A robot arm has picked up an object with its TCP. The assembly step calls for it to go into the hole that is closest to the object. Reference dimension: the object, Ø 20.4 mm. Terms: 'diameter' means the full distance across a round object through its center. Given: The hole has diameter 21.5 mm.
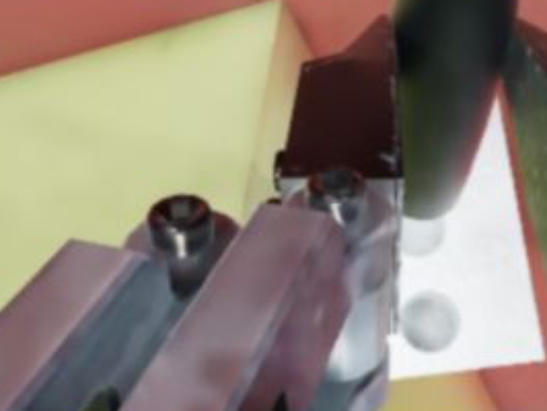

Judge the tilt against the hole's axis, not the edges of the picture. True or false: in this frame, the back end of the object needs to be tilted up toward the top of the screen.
False
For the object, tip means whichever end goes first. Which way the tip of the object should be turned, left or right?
It should be turned to the right.
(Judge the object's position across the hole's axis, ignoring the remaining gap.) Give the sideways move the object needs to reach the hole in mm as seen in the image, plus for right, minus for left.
+1 mm
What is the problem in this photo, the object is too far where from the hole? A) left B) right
A
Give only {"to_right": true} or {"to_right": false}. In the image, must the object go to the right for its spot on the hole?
{"to_right": true}
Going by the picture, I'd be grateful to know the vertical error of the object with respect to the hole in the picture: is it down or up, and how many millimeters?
Down, 8 mm
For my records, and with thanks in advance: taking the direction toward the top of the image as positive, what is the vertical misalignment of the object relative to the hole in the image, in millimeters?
-8 mm
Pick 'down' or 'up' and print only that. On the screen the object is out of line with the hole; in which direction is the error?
down
